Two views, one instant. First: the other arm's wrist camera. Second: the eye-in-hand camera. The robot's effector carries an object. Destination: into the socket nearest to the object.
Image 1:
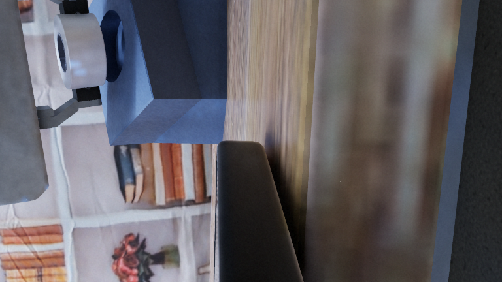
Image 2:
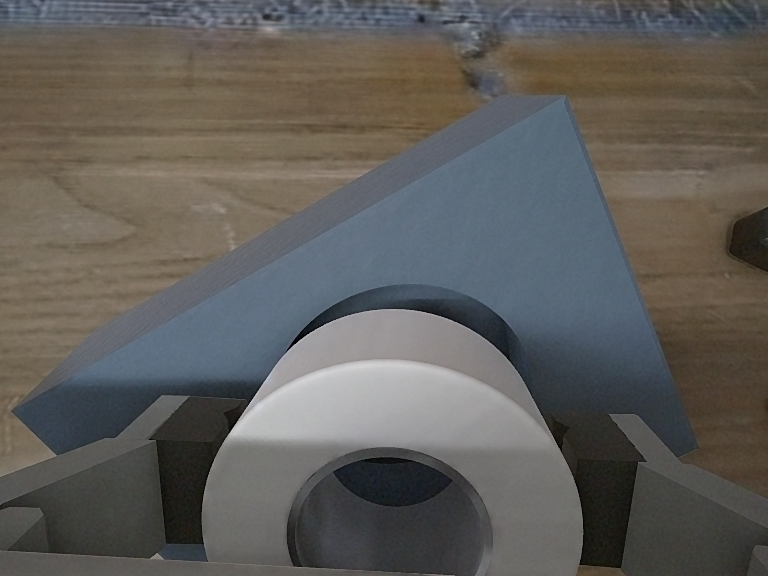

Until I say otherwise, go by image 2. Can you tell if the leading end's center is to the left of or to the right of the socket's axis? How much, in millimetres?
Left, 3 mm

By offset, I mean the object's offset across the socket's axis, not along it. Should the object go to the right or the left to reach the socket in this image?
The right

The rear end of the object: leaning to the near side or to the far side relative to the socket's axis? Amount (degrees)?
Near side, 9°

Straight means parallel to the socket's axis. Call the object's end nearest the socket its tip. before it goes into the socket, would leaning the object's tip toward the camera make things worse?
no

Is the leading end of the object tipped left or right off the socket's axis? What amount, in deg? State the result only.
Right, 6°
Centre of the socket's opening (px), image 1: x=110, y=46
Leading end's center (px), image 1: x=96, y=50
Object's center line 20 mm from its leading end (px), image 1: x=68, y=52
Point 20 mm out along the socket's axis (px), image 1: x=83, y=44
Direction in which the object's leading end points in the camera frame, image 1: [0.86, -0.17, 0.48]
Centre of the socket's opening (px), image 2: x=404, y=406
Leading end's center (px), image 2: x=394, y=445
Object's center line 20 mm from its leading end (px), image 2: x=390, y=517
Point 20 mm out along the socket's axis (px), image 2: x=419, y=474
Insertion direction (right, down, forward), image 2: [-0.09, -0.36, 0.93]
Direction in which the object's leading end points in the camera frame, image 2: [0.05, -0.23, 0.97]
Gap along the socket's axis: 11 mm
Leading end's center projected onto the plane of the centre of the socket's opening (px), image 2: x=388, y=411
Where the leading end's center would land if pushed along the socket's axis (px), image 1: x=111, y=50

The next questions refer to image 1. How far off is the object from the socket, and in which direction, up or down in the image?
3 mm down

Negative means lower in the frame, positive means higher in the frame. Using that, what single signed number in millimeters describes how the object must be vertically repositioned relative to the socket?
+3 mm
